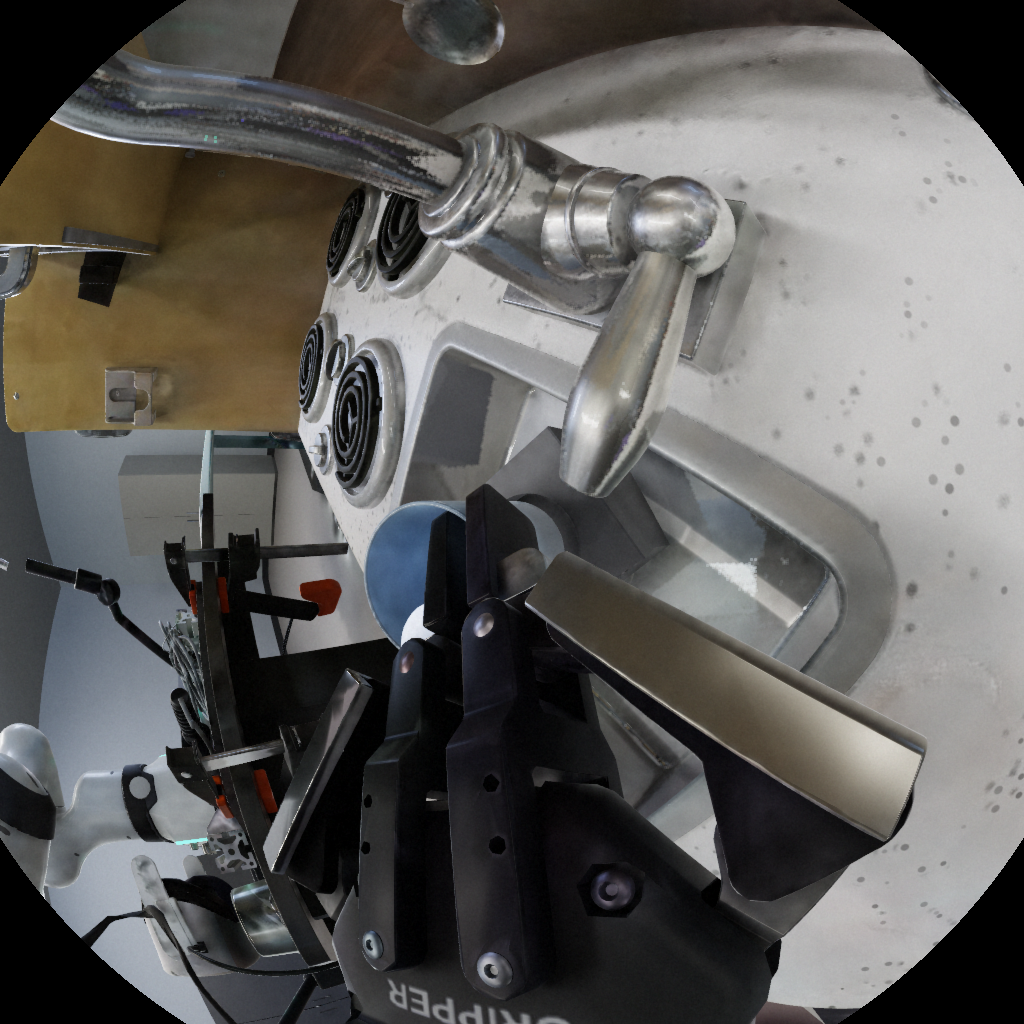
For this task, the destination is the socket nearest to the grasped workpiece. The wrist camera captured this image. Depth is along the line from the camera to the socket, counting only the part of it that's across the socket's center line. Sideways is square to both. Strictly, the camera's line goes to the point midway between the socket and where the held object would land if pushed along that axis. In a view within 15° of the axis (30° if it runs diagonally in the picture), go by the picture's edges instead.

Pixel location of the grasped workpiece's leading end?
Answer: [516, 551]

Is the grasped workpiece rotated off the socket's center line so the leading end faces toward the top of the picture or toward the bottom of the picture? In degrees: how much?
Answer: 0 degrees

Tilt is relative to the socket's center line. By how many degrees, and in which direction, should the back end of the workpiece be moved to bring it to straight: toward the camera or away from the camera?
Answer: 5°, away from the camera

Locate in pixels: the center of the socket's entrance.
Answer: [529, 545]

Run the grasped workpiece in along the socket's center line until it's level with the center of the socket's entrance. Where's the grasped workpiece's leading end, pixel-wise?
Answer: [530, 545]

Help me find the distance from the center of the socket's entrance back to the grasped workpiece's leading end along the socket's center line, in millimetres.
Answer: 14 mm
